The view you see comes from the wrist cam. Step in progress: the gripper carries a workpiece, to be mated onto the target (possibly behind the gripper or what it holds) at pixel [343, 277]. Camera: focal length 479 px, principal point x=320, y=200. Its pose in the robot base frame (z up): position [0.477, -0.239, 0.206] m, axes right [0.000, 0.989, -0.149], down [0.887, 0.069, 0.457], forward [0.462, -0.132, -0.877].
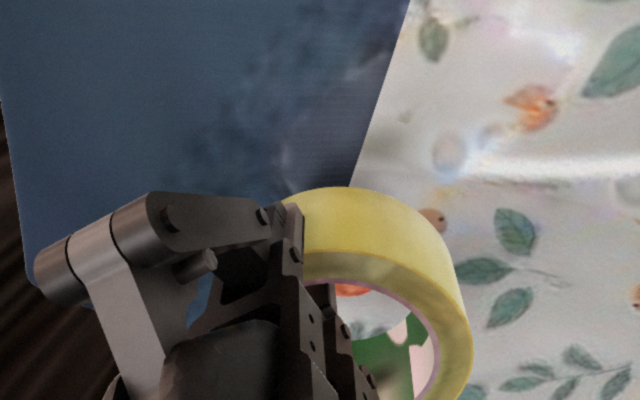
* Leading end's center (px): x=342, y=283
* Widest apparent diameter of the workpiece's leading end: 218 px
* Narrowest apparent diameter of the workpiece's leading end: 174 px
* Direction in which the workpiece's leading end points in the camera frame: [0.08, -0.48, 0.88]
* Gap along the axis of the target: 4.3 mm
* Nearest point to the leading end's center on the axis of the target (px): x=342, y=282
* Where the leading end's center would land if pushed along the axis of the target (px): x=343, y=277

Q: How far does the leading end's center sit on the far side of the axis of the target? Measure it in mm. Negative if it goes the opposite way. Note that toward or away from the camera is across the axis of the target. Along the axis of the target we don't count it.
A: 0.2

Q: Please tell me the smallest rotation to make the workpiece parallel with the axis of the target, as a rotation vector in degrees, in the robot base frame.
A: [4, -1, 0]

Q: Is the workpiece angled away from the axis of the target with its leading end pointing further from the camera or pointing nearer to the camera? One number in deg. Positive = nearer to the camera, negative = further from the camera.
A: 1

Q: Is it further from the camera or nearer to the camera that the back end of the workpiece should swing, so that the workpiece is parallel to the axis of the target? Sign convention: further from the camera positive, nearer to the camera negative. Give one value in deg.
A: -1

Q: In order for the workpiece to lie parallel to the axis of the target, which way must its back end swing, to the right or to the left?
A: Left

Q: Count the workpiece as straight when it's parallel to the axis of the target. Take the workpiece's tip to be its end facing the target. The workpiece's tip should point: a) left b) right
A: b

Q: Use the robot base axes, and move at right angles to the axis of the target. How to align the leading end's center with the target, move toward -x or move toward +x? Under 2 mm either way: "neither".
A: neither
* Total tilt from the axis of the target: 4°
